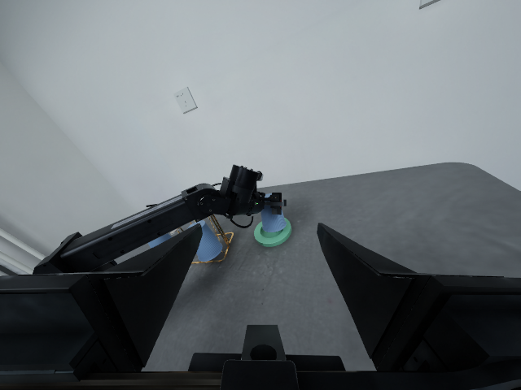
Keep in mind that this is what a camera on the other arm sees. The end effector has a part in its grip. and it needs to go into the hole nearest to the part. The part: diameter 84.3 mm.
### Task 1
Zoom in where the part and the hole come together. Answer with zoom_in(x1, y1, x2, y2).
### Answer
zoom_in(200, 170, 300, 270)
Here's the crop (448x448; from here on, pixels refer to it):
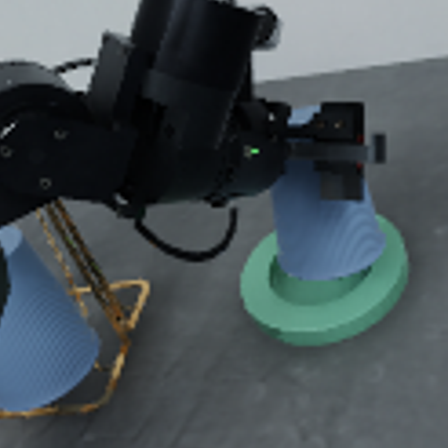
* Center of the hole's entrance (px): (320, 263)
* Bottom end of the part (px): (331, 249)
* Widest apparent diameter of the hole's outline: 110 px
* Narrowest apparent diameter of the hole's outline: 74 px
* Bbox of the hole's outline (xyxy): [268, 225, 374, 305]
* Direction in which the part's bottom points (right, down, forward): [0.22, 0.92, 0.33]

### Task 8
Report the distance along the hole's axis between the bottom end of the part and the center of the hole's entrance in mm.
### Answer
Hard to tell at this size: probably 0 to 24 mm. A closer look would settle it.
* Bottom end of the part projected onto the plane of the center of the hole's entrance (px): (336, 264)
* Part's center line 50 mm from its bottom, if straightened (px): (312, 199)

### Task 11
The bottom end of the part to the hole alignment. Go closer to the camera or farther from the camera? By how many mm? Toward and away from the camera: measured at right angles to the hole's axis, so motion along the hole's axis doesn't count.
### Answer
Can't tell exactly from this view: probably between 4.0 mm closer and 14.0 mm farther. A closer look or another angle would help.

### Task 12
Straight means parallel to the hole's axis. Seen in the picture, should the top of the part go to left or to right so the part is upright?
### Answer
left

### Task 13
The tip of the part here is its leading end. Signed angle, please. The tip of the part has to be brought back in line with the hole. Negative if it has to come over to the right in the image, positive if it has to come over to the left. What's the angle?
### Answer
-7°

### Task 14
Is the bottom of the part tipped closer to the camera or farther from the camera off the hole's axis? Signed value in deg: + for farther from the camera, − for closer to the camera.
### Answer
-9

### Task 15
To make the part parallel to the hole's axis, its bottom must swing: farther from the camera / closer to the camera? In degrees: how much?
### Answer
Farther, 9°

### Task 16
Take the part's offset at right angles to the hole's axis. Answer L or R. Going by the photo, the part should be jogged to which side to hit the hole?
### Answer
L

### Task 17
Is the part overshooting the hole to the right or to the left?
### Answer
right
